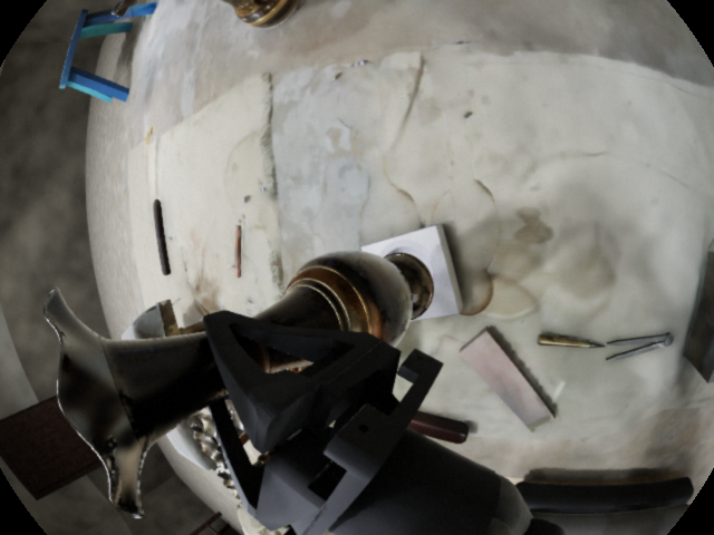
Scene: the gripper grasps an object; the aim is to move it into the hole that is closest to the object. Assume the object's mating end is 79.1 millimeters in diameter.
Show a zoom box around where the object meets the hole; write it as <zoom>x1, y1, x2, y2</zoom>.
<zoom>170, 95, 610, 535</zoom>
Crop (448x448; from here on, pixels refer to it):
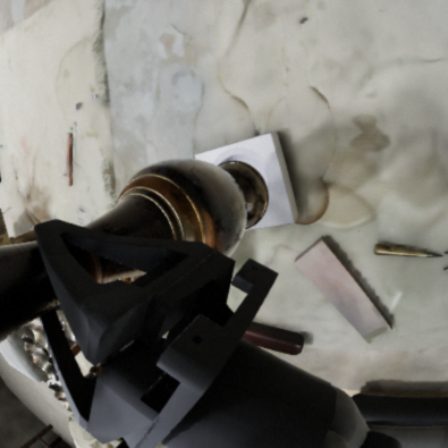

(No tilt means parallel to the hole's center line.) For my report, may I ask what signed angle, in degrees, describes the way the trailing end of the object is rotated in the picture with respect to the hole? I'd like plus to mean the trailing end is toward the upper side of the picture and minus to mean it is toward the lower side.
+5°

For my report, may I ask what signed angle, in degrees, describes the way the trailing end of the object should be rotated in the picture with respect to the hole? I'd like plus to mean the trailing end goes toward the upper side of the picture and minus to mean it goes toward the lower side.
-5°

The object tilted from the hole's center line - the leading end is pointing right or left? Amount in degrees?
Right, 4°

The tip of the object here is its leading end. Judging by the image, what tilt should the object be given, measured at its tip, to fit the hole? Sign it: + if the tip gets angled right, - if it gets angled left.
-4°

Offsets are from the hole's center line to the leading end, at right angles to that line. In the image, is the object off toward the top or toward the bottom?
Top

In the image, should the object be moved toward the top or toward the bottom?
Bottom

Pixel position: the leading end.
(236, 195)

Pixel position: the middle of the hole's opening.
(240, 182)

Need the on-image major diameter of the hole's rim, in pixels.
56 px

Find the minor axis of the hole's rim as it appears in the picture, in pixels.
51 px

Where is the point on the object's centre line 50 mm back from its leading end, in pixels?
(215, 204)

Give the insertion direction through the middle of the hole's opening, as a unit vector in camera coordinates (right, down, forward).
[0.48, -0.22, 0.85]

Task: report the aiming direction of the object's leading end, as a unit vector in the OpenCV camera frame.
[0.54, -0.12, 0.83]

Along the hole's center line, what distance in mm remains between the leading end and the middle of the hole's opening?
Unclear at this size: probably 61 to 104 mm. A closer look would help.

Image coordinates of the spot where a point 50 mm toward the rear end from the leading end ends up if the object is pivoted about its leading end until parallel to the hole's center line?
(218, 209)
